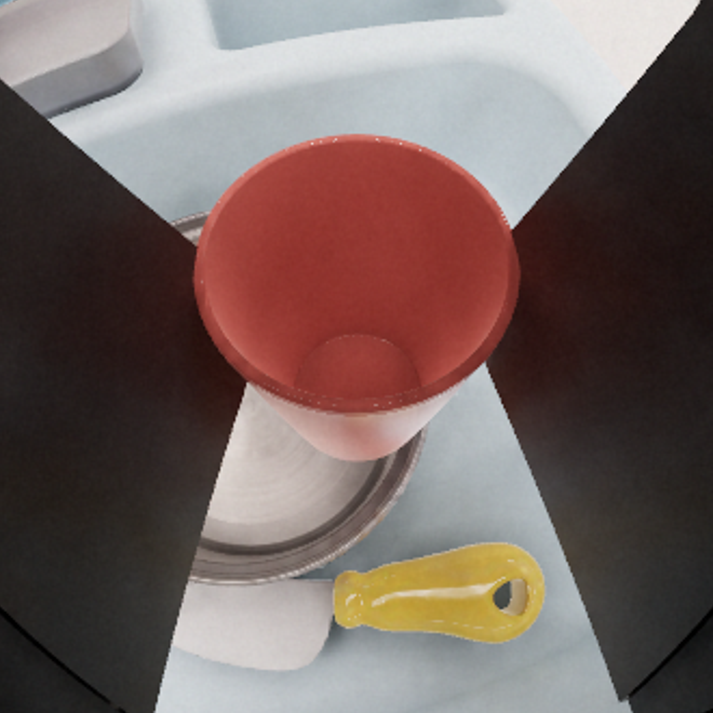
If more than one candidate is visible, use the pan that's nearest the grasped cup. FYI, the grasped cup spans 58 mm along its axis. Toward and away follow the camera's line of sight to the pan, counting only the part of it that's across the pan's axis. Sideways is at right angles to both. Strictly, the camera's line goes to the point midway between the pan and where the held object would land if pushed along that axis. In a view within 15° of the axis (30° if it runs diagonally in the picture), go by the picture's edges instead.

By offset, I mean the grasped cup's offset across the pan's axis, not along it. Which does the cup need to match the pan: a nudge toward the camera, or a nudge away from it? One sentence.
It needs a nudge away from the camera.
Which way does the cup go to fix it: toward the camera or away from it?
Away from the camera, 16 mm.
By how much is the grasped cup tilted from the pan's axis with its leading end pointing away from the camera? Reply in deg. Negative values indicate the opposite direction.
-4
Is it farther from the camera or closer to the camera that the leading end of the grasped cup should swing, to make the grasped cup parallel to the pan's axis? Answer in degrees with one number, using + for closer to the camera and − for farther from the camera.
-4
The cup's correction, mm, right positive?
-28 mm
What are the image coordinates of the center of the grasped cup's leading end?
[357, 394]
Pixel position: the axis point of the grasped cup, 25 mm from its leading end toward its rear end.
[357, 351]
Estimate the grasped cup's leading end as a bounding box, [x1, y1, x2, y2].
[288, 332, 426, 462]
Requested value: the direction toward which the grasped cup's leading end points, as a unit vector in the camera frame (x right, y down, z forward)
[-0.02, 0.45, 0.89]
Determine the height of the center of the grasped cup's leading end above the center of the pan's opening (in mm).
7
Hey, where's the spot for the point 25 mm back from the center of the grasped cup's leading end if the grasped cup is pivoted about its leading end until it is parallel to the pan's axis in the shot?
[360, 358]
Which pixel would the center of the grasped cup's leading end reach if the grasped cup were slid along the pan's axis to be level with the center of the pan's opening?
[357, 402]
